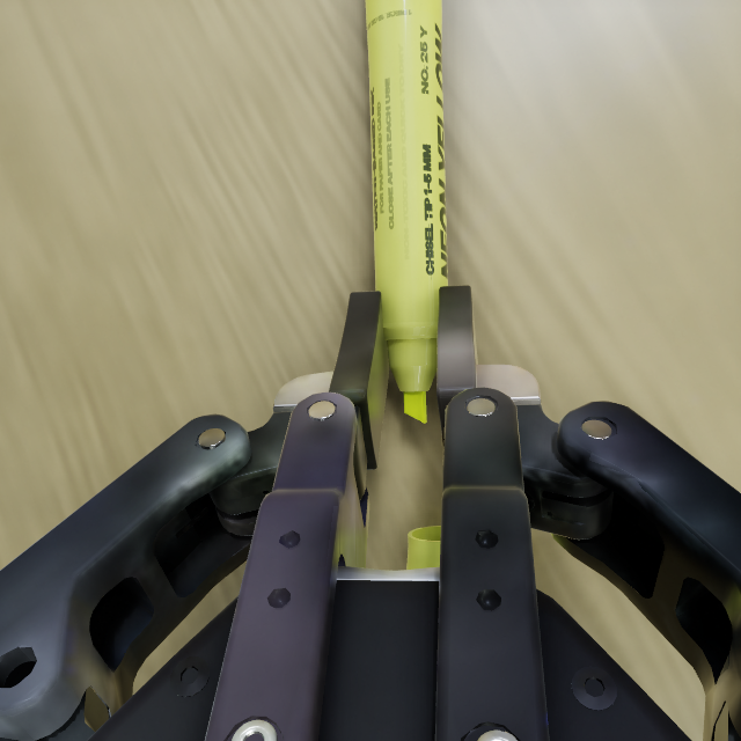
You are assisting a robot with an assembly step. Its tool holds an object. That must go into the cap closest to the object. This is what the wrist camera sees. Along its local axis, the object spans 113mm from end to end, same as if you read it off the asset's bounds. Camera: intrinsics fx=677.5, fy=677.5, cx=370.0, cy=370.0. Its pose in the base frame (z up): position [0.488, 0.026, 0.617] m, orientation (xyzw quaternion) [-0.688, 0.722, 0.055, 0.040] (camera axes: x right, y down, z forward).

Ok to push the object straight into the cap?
Not yet. Shift the object 3.3 mm to the right and 2.3 mm further from the camera. Then guide it straight in.

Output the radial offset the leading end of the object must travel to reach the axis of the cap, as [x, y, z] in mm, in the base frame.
[0.0, -3.2, -2.5]

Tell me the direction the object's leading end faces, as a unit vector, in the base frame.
[-1.00, 0.02, 0.00]

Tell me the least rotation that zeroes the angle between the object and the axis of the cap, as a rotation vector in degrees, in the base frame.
[0, 0, 1]

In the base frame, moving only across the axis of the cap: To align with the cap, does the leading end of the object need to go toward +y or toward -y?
-y
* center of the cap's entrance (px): (438, 533)
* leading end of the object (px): (419, 422)
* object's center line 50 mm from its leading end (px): (413, 208)
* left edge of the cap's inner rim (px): (411, 534)
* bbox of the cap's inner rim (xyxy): [411, 526, 466, 540]
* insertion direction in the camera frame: [0.05, 1.00, 0.01]
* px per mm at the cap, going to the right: 4.2
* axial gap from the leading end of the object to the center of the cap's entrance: 26.7 mm
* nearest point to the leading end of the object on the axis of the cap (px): (433, 421)
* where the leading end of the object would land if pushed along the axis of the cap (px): (425, 536)
